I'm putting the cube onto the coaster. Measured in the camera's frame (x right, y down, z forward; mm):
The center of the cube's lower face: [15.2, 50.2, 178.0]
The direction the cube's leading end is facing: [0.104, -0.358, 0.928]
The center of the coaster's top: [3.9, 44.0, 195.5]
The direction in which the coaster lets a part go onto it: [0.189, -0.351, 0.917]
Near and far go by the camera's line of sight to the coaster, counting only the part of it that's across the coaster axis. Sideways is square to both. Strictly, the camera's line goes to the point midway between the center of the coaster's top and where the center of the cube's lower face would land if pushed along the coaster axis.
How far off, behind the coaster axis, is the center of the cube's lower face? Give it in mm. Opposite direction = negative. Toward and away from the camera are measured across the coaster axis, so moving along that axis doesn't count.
-3.2
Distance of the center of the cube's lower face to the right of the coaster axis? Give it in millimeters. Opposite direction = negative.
14.3
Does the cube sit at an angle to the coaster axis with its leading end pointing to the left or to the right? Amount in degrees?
5° left
